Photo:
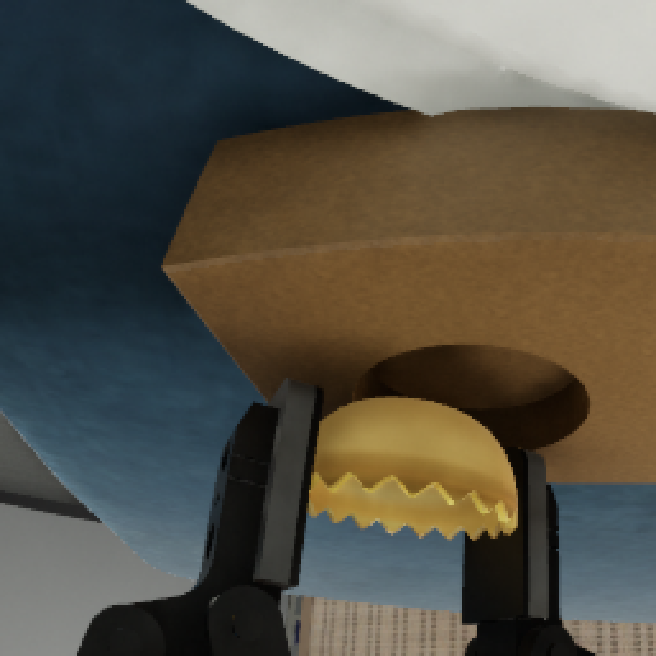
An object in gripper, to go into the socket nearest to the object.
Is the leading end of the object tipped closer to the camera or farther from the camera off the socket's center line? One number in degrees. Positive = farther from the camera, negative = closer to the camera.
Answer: -6

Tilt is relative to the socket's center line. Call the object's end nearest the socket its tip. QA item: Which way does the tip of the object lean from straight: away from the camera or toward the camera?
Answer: The tip leans 6° toward the camera.

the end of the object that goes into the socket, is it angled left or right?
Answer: right

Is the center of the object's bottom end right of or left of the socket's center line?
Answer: left

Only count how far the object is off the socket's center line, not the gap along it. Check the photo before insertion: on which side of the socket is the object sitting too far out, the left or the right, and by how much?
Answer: The left, 12 mm
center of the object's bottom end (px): [413, 418]
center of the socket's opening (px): [471, 409]
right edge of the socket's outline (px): [586, 418]
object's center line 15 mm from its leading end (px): [403, 487]
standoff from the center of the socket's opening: 0.2 cm
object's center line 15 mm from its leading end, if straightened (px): [407, 485]
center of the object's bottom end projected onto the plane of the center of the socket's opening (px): [413, 409]
